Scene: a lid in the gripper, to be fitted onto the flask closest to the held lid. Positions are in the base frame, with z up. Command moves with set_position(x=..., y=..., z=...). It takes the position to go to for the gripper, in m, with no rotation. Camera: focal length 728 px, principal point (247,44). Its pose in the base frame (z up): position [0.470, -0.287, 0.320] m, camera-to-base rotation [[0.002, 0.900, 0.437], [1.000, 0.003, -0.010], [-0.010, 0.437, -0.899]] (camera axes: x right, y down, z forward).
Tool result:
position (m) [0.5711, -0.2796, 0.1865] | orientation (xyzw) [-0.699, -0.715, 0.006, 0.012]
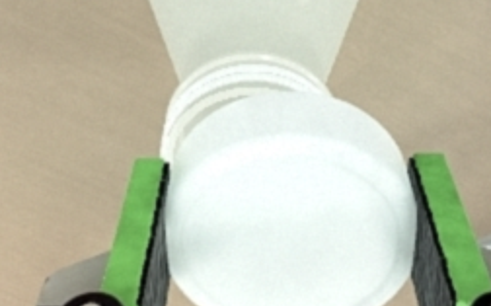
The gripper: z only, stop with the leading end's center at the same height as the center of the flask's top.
set_position(x=0.5711, y=-0.2796, z=0.1679)

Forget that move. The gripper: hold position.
set_position(x=0.5711, y=-0.2796, z=0.1865)
